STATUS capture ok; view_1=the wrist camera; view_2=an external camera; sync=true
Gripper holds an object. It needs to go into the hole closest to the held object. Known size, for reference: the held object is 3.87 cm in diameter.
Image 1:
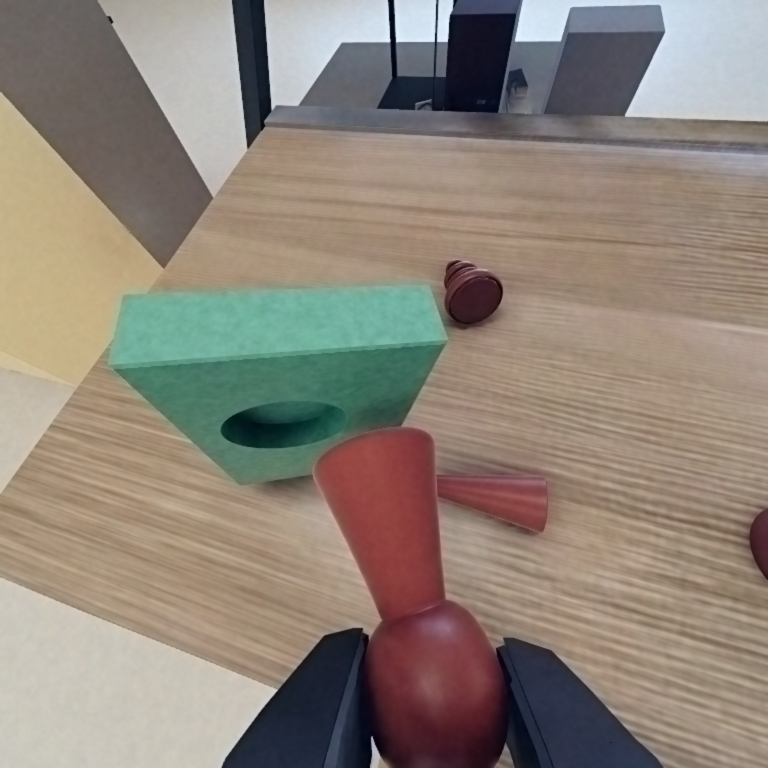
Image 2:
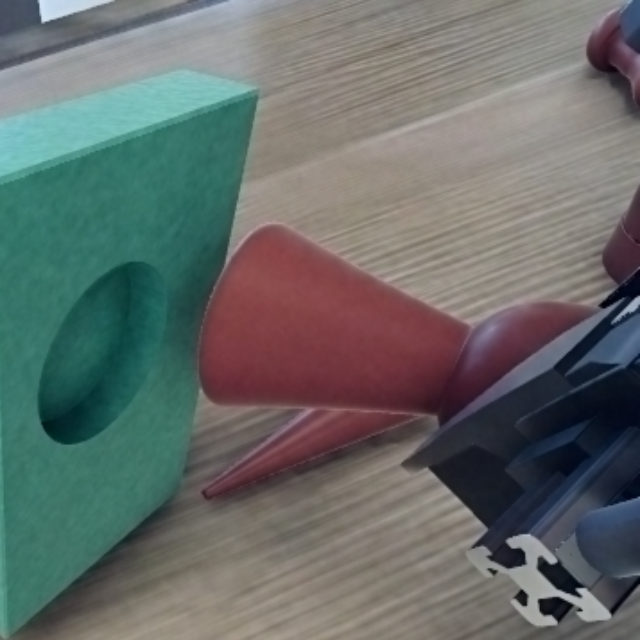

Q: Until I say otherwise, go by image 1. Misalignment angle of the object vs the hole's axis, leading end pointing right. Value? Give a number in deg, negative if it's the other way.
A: -4
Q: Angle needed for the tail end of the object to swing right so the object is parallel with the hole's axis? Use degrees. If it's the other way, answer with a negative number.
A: -4
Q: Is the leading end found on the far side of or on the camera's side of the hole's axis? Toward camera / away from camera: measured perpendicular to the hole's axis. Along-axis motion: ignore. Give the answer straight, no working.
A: camera's side
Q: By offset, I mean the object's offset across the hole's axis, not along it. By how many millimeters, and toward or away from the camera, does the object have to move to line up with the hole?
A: 4 mm away from the camera.
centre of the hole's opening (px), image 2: (107, 357)
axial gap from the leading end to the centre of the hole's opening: 14 mm
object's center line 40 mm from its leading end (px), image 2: (443, 374)
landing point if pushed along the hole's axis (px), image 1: (366, 412)
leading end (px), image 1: (373, 453)
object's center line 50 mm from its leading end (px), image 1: (426, 648)
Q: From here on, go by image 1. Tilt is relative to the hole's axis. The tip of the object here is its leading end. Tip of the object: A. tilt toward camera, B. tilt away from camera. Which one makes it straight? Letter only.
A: A
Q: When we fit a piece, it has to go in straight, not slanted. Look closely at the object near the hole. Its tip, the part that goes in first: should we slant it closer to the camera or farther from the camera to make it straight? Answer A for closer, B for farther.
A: A
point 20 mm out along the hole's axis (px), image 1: (292, 489)
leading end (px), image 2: (241, 315)
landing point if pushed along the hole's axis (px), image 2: (184, 290)
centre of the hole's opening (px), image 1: (288, 428)
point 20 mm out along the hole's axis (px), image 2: (188, 400)
